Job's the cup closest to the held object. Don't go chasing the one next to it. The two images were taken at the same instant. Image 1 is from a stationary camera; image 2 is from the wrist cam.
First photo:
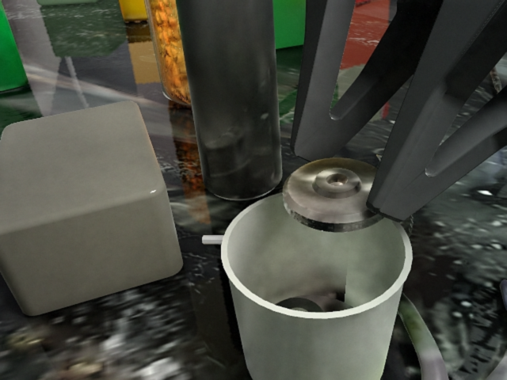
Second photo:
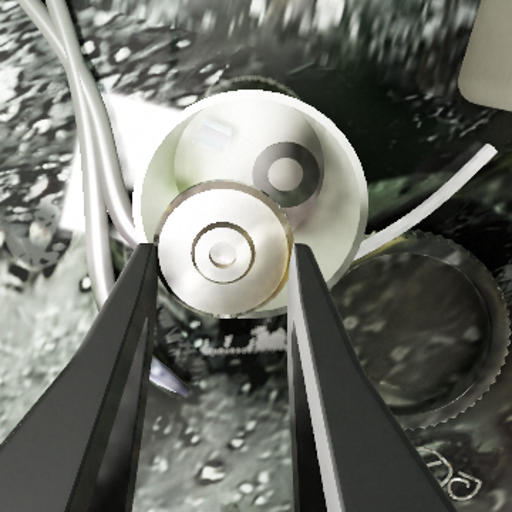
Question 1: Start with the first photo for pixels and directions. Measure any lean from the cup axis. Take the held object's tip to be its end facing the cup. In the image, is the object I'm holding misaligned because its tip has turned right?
Yes

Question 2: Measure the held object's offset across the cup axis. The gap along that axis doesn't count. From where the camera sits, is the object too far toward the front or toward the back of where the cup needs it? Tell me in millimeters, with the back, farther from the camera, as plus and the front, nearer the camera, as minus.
-2.0 mm

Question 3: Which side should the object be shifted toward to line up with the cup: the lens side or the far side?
the far side

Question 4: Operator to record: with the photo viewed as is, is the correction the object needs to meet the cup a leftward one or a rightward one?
Leftward

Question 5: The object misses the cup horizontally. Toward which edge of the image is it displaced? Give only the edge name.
right
